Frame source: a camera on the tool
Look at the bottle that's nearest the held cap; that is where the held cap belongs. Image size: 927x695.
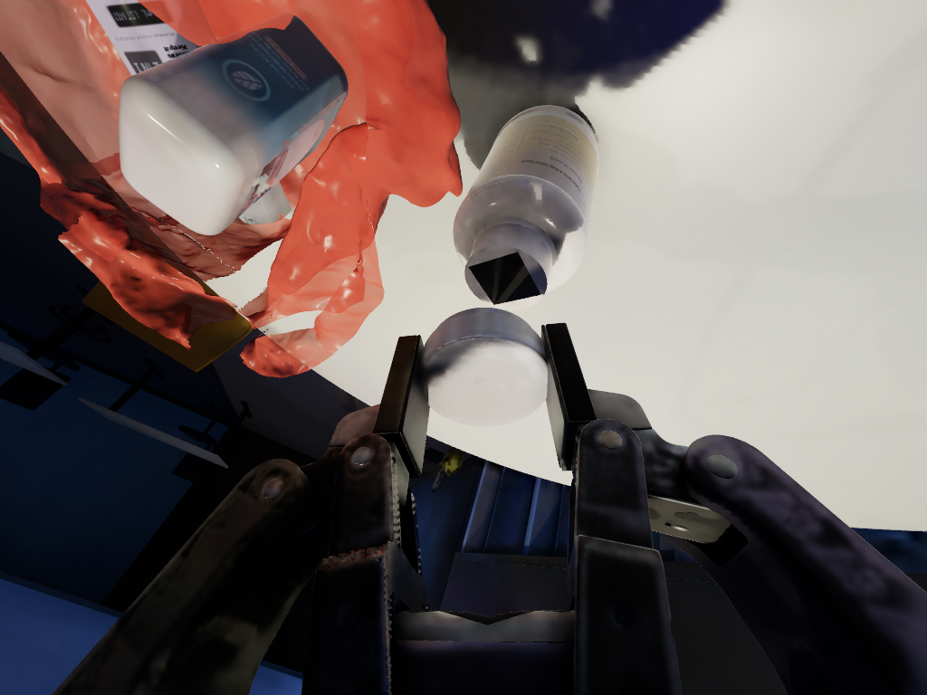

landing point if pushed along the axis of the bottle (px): (505, 285)
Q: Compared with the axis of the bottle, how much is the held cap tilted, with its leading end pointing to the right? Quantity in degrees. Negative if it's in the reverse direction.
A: -12.0
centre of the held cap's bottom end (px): (483, 352)
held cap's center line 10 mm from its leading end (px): (483, 374)
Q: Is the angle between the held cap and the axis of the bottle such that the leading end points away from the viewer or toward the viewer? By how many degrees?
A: 15.7 degrees away
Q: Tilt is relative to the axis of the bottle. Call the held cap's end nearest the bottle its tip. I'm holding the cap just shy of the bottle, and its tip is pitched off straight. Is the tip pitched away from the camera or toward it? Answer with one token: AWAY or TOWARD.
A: AWAY
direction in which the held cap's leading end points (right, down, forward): [0.04, -0.66, 0.75]
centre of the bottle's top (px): (504, 280)
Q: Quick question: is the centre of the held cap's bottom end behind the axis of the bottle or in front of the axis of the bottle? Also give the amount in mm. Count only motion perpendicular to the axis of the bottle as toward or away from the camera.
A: 2.2 mm behind
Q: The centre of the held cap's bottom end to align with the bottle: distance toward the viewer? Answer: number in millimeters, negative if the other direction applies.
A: +2.2
